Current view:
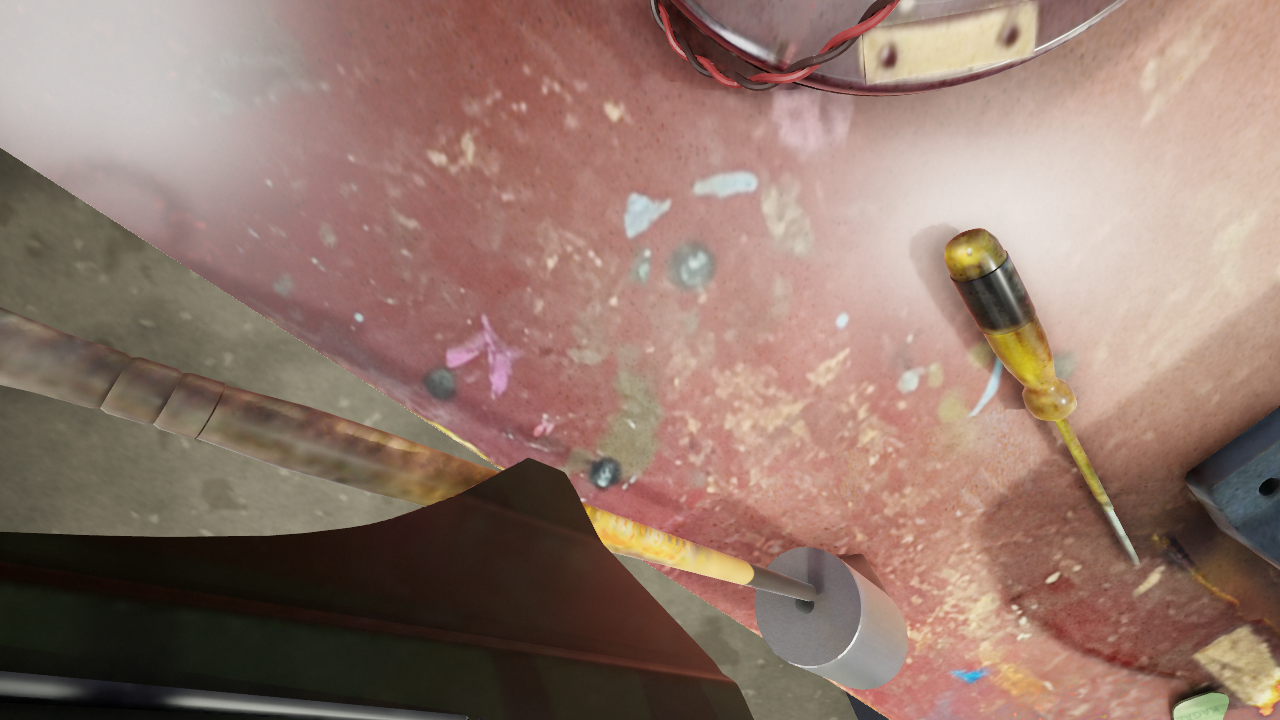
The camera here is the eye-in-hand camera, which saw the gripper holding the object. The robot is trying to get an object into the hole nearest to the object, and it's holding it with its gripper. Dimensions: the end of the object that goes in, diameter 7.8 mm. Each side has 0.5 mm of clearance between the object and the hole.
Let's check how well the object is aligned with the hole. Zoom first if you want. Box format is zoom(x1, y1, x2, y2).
zoom(770, 540, 870, 640)
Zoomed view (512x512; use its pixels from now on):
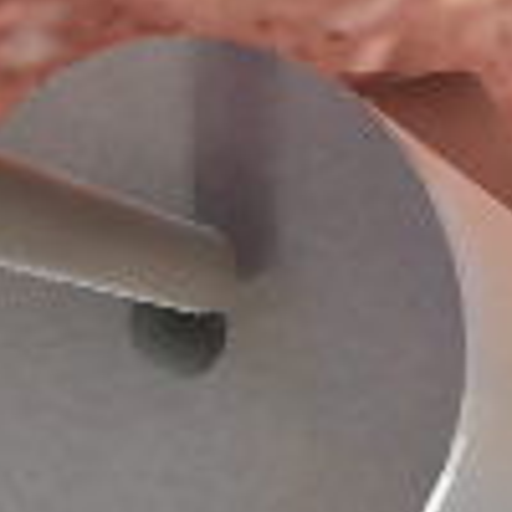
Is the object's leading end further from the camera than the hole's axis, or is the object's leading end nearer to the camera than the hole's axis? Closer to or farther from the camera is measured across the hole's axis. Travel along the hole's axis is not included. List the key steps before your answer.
Leading end at (210, 273), hole at (177, 323)
Gap along the axis ≈ 4.4 mm
Pushed straight in, it lands at (232, 286)
Its miss has a component of 34.0 px nearer to the camera
Scale that way ≈ 11.75 px/mm
Offset = 34.0 / 11.75 = 2.9 mm
Final answer: nearer
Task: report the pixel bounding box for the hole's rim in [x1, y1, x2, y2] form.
[129, 269, 227, 379]
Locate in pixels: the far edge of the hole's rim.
(134, 297)
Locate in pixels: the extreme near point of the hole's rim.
(222, 350)
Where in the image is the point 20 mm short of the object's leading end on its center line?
(88, 235)
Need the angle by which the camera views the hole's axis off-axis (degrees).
27°
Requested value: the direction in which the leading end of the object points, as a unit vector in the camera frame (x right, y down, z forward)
[0.68, 0.41, 0.61]
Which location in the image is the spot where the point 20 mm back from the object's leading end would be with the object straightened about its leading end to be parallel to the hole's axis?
(102, 207)
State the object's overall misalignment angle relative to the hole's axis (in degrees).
7°
